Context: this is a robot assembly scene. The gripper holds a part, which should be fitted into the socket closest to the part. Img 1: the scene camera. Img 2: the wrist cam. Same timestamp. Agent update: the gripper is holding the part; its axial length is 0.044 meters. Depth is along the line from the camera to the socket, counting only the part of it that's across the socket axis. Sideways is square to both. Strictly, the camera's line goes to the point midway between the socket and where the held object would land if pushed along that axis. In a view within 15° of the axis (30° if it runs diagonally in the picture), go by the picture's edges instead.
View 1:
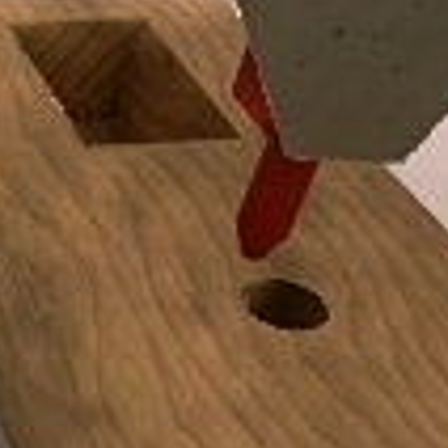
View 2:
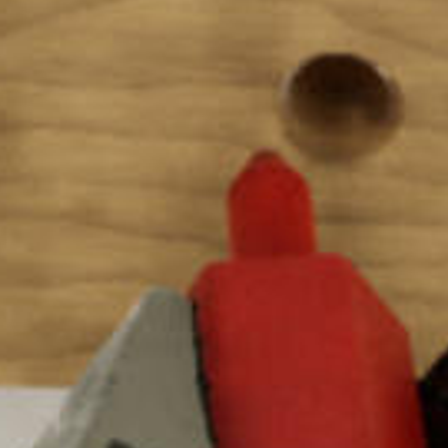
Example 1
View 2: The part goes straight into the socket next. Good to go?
Not yet. Tilt the part's tail end 5.1 degrees left, pivoting on its leading end. Shift the part 6 mm right and 3 mm closer to the camera. Then guide it straight in.
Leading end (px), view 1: (251, 254)
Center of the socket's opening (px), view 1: (284, 304)
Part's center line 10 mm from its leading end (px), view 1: (276, 193)
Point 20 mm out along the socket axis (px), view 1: (331, 172)
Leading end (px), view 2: (266, 163)
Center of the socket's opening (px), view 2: (338, 108)
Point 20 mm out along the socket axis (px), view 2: (334, 261)
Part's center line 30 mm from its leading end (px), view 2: (286, 416)
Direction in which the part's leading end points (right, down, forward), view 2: [-0.04, -0.47, 0.88]
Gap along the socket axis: 4 mm
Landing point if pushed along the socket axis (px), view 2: (268, 136)
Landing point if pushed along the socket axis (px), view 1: (243, 278)

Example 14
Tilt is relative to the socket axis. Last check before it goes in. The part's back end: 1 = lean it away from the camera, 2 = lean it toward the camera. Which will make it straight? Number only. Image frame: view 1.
1
